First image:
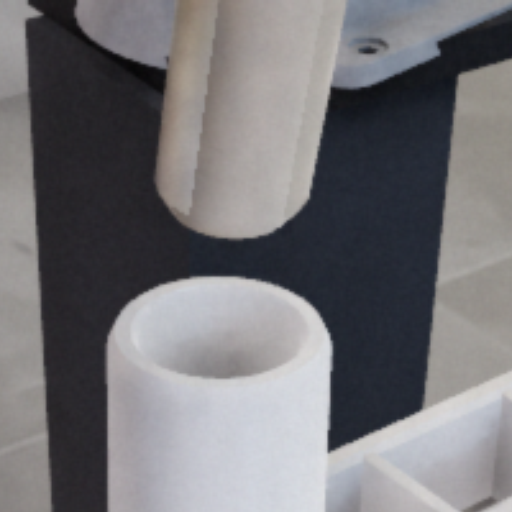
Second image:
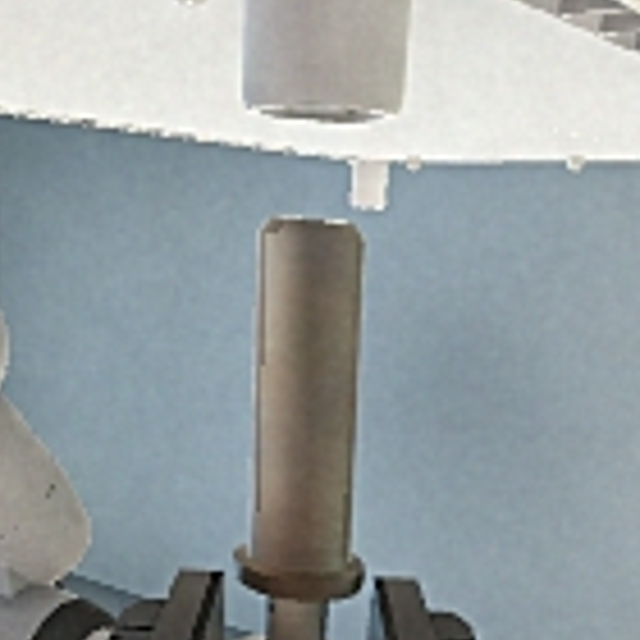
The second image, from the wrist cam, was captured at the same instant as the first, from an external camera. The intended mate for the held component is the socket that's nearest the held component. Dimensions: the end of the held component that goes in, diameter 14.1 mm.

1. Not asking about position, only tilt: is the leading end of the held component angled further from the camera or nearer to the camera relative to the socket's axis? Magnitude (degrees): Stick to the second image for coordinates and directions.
6° nearer

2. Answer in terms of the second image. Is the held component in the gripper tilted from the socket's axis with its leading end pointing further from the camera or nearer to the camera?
nearer

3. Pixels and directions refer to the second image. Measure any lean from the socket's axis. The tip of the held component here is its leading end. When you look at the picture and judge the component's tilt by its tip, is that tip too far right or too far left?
The tip is too far right.

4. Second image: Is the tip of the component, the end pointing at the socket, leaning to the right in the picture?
Yes

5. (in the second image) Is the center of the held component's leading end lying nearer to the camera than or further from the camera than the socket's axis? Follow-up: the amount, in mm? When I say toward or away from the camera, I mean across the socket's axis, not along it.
0.3 mm further

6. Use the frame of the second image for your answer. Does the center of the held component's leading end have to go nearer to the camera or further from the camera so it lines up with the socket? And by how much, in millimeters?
0.3 mm nearer
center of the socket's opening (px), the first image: [219, 329]
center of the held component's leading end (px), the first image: [224, 208]
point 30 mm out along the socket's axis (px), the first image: [225, 3]
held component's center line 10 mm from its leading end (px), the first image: [240, 100]
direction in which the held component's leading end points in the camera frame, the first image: [-0.09, 0.76, 0.65]
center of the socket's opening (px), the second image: [322, 114]
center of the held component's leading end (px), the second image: [312, 216]
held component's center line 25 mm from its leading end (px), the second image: [298, 404]
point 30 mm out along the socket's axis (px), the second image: [311, 354]
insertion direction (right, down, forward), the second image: [0.04, -0.98, -0.21]
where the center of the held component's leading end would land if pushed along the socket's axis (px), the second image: [316, 114]
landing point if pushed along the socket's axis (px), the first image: [222, 333]

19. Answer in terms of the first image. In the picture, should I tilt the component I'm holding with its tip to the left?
No

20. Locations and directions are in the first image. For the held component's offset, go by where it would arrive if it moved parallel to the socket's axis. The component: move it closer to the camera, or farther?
Farther

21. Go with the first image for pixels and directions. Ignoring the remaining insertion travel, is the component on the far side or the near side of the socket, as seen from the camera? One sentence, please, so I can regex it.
It is on the near side.
